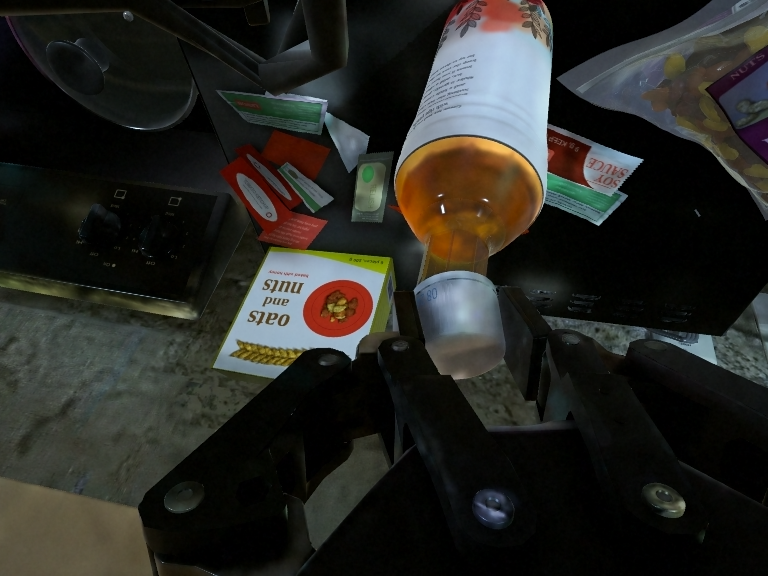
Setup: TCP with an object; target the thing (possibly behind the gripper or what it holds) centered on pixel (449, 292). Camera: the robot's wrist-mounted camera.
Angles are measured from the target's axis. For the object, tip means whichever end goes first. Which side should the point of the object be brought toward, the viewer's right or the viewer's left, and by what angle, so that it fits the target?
The viewer's right, 12°
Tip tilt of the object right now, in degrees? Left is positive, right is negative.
+12°
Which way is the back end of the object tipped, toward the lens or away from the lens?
Toward the lens
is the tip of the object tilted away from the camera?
yes
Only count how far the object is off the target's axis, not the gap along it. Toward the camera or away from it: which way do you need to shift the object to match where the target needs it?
Away
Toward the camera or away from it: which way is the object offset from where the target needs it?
Toward
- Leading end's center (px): (452,299)
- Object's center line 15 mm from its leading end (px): (457,334)
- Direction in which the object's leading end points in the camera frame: [-0.02, -0.77, 0.64]
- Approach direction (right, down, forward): [0.20, -0.78, 0.60]
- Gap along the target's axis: 8 mm
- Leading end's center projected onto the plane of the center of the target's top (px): (455,282)
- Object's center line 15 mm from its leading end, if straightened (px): (447,334)
